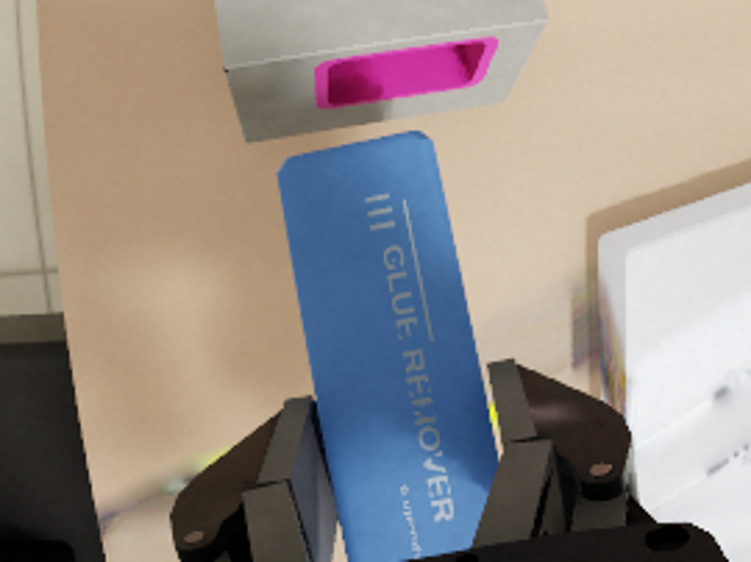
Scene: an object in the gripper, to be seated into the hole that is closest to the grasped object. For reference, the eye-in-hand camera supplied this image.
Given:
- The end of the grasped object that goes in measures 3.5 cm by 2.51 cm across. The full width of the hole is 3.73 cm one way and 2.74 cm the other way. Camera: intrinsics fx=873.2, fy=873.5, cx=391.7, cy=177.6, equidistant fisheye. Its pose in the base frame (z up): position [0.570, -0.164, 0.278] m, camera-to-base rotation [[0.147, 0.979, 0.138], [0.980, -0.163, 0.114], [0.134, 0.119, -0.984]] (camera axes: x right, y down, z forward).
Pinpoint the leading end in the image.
[357, 155]
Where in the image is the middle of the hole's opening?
[404, 74]
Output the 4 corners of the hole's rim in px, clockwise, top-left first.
[327, 63], [488, 40], [470, 84], [327, 106]
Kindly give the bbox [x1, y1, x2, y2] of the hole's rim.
[327, 40, 488, 106]
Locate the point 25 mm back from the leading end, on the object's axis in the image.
[378, 262]
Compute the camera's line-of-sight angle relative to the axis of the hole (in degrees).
69
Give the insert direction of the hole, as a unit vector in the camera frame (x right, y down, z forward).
[-0.19, -0.95, 0.25]
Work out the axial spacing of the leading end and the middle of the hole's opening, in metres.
0.0192
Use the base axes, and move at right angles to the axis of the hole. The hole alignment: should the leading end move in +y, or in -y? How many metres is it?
0.0149 m +y
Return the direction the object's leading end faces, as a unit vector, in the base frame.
[-0.93, 0.00, -0.38]
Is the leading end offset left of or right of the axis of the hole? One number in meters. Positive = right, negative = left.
-0.0143
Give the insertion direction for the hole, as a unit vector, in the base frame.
[-0.92, 0.00, -0.39]
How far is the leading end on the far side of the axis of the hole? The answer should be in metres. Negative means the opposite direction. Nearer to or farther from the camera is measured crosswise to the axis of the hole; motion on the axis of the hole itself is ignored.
-0.0053
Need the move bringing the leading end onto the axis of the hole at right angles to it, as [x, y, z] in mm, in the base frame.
[1.4, 14.9, -3.3]
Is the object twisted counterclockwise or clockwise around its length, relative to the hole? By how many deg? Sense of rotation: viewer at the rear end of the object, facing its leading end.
10 degrees counterclockwise
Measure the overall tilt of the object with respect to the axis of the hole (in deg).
1
